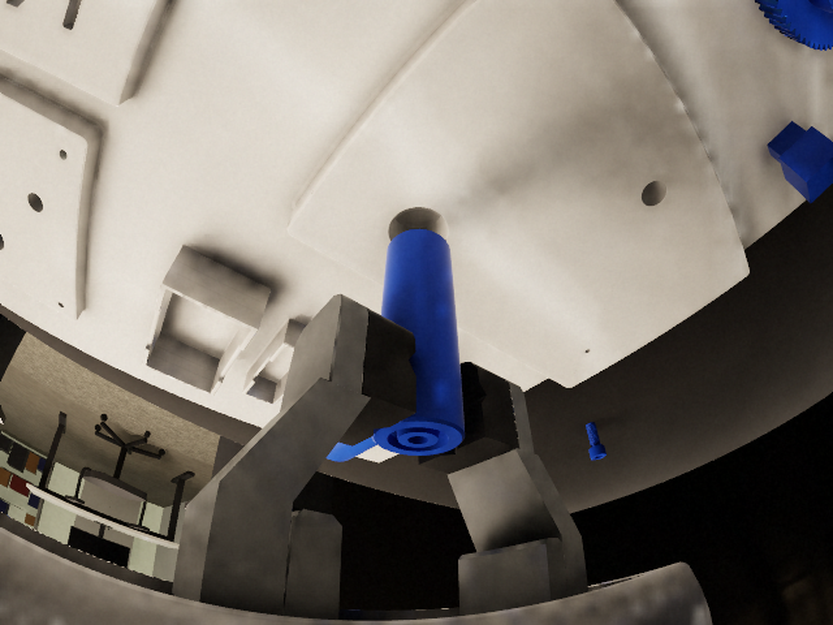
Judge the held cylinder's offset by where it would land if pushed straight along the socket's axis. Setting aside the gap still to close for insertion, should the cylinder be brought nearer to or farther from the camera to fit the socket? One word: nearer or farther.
farther
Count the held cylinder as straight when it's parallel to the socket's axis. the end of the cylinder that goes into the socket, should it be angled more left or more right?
left
